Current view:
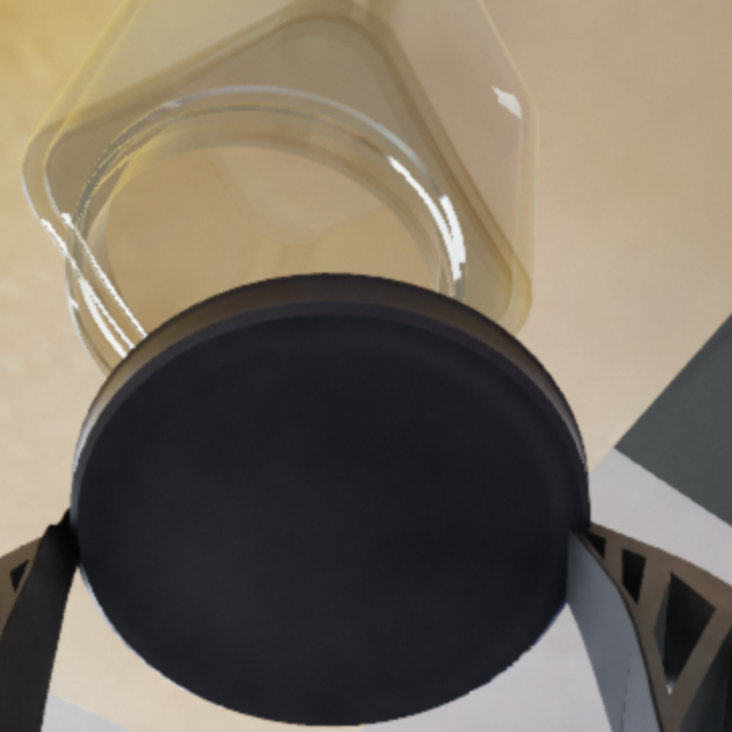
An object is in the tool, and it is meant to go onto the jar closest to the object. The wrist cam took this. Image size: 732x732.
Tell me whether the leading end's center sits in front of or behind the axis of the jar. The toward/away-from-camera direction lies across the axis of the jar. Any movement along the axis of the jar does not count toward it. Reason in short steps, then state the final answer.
Leading end at (330, 499), jar at (254, 310)
Gap along the axis ≈ 38.4 mm
Pushed straight on, it lands at (360, 346)
Its miss has a component of 8.3 px away from the viewer
Scale that way ≈ 4.96 px/mm
Offset = 8.3 / 4.96 = 1.7 mm
Answer: Behind
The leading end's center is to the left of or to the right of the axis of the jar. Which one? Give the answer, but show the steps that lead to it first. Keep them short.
Leading end at (330, 499), jar at (254, 310)
Gap along the axis ≈ 38.4 mm
Pushed straight on, it lands at (360, 346)
Its miss has a component of 111.8 px to the right
Scale that way ≈ 6.09 px/mm
Offset = 111.8 / 6.09 = 18.4 mm
Answer: Right
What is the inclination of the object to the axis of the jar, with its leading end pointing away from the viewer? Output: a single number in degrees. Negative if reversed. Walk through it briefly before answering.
Leading end at (330, 499)
10 mm back along its center line: (329, 542)
If it were straight, that would be at (320, 547)
The difference has a component of 7.1 px toward the viewer
At about 5.37 px/mm, that's 7.1 / 5.37 = 1.3 mm
Its back end leans asin(1.3 / 10) = 7° that way, so its leading end points away from the viewer
Answer: 7
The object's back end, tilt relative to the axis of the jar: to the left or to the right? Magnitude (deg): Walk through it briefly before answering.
Leading end at (330, 499)
10 mm back along its center line: (329, 542)
If it were straight, that would be at (320, 547)
The difference has a component of 7.7 px to the right
At about 7.31 px/mm, that's 7.7 / 7.31 = 1.1 mm
Its back end leans asin(1.1 / 10) = 6° that way, so its leading end points to the left
Answer: 6° right
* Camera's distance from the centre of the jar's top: 23.4 cm
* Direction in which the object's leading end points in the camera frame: [0.00, -0.47, 0.88]
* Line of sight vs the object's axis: 35°
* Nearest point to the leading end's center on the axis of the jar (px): (207, 458)
